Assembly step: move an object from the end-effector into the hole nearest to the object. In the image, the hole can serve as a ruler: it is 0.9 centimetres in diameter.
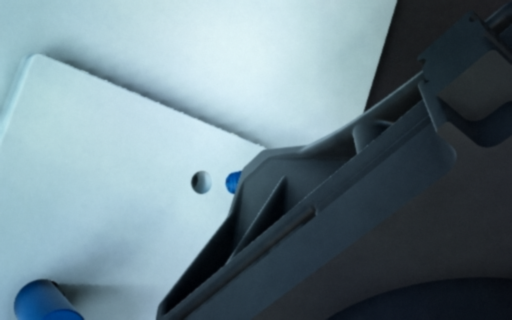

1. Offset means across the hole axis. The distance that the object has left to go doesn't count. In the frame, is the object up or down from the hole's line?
It's up from the line in the frame.

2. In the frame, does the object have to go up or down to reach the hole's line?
It has to go down in the frame.

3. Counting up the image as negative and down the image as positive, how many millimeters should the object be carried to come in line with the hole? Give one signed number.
+1.7 mm

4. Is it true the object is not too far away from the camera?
No

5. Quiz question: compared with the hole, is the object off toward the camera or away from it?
Away from it
